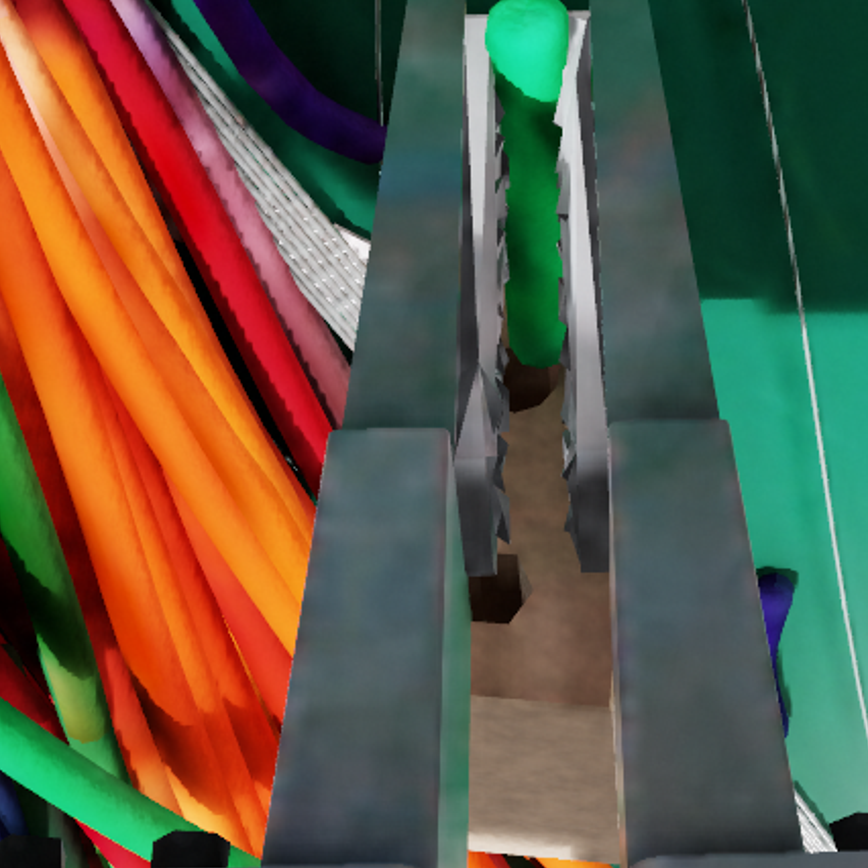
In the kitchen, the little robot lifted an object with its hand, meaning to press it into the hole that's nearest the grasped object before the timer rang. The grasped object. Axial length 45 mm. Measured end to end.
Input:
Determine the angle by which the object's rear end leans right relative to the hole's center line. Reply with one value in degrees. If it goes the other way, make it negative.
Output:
+1

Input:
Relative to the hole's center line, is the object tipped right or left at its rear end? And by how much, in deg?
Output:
right, 1°

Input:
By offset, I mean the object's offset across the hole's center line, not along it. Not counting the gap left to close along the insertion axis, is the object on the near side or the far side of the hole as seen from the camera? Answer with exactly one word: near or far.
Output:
far

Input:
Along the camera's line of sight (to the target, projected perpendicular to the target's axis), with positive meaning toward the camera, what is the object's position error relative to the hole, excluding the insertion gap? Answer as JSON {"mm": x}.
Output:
{"mm": -2}

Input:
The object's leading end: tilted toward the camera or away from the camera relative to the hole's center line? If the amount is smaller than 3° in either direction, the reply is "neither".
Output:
neither

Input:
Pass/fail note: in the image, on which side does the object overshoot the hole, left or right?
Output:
Right

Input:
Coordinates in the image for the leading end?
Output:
(544, 345)

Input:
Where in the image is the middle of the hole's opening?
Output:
(519, 376)

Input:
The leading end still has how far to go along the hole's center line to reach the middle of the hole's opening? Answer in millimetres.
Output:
1 mm

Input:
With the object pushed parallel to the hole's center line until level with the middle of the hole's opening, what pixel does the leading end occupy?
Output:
(545, 352)

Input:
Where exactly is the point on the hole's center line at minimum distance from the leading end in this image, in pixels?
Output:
(519, 370)
